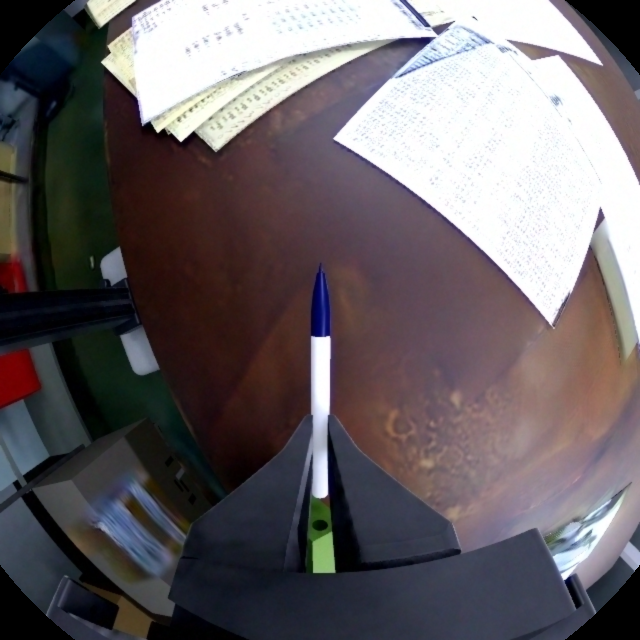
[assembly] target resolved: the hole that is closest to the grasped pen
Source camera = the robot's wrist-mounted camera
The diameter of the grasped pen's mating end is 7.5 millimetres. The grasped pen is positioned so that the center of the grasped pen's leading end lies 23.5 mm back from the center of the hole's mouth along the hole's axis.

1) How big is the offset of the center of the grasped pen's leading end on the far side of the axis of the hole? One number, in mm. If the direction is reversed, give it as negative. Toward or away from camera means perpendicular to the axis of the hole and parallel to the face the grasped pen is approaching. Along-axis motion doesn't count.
1.6
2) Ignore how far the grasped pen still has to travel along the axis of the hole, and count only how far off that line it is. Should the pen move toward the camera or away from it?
toward
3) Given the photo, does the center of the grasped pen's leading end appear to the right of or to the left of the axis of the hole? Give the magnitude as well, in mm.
left, 0.1 mm
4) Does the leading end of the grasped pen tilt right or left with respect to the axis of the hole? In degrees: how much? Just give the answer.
0 degrees
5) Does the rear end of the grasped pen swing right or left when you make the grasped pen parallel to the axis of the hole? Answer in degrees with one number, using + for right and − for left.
0
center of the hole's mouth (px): (319, 525)
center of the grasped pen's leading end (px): (320, 493)
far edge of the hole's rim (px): (319, 519)
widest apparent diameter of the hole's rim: 16 px
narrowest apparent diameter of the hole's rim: 11 px
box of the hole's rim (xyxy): [311, 519, 327, 530]
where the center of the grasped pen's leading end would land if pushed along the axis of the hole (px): (319, 523)
